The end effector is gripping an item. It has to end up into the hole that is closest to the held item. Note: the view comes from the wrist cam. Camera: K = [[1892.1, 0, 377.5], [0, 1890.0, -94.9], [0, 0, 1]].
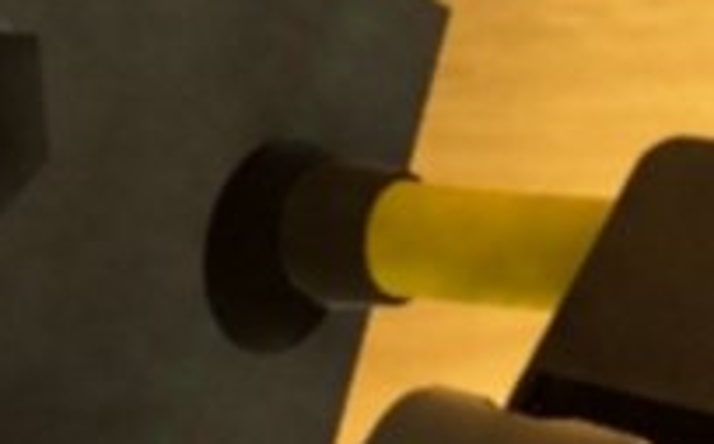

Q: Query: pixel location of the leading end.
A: [321, 231]

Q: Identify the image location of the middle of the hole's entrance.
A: [281, 245]

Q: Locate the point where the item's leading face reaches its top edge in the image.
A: [331, 161]

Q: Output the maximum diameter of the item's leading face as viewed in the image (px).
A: 142

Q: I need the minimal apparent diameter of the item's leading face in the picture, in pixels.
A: 91

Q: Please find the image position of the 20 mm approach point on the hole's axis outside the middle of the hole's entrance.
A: [469, 285]

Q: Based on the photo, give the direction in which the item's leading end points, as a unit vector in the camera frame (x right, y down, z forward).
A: [-0.78, 0.04, 0.63]

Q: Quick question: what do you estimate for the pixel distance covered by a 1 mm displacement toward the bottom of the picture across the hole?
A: 11.9

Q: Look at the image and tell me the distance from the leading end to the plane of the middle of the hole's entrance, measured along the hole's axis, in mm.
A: 0.6

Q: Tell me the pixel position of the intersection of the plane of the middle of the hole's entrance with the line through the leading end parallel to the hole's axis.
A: [316, 230]

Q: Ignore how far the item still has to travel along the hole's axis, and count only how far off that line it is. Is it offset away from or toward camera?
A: Away

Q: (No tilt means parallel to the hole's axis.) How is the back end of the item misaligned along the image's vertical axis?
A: Tilted up

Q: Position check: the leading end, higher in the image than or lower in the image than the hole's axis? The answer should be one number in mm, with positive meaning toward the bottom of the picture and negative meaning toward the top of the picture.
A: -1.9

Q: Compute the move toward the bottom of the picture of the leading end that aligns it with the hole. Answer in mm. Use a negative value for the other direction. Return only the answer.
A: 1.9

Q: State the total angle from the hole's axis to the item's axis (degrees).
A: 5
